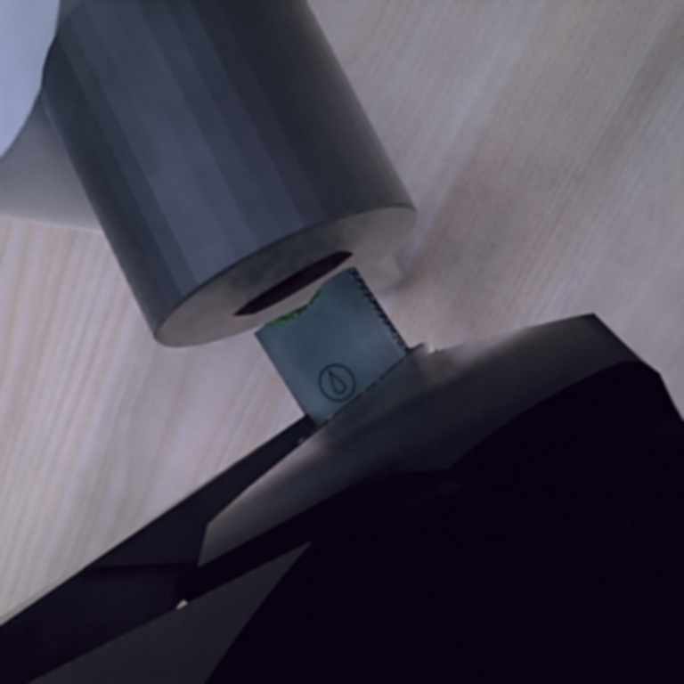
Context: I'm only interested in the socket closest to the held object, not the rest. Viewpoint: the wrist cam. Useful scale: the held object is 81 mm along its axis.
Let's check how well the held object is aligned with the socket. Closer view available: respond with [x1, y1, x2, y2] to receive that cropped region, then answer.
[160, 160, 420, 420]
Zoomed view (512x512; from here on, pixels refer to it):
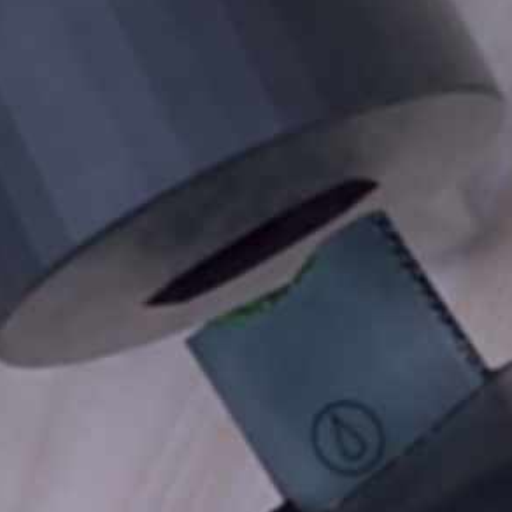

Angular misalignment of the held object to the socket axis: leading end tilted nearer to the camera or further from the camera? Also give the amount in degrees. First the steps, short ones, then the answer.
If it were straight, the held object would be seen about 80° from end-on
It's seen about 83° from end-on
Its tail end leans 83 - 80 = 3° further from the camera, so its leading end points nearer to the camera
Answer: 3° nearer

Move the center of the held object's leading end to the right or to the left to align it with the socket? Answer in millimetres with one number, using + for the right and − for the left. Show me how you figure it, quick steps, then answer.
Leading end at [284, 276], socket at [261, 245]
Gap along the axis ≈ 3.6 mm
Pushed straight in, it lands at [268, 244]
Its miss has a component of 6.9 px to the right
Scale that way ≈ 9.87 px/mm
Offset = 6.9 / 9.87 = 0.7 mm
Answer: -0.7

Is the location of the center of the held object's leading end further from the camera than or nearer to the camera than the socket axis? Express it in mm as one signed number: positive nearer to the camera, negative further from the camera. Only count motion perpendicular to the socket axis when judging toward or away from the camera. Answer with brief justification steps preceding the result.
Leading end at [284, 276], socket at [261, 245]
Gap along the axis ≈ 3.6 mm
Pushed straight in, it lands at [268, 244]
Its miss has a component of 2.3 px further from the camera
Scale that way ≈ 2.17 px/mm
Offset = 2.3 / 2.17 = 1.1 mm
Answer: -1.1
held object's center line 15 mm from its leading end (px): [363, 400]
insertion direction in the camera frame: [-0.45, -0.89, 0.08]
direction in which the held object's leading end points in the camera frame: [-0.54, -0.84, 0.01]
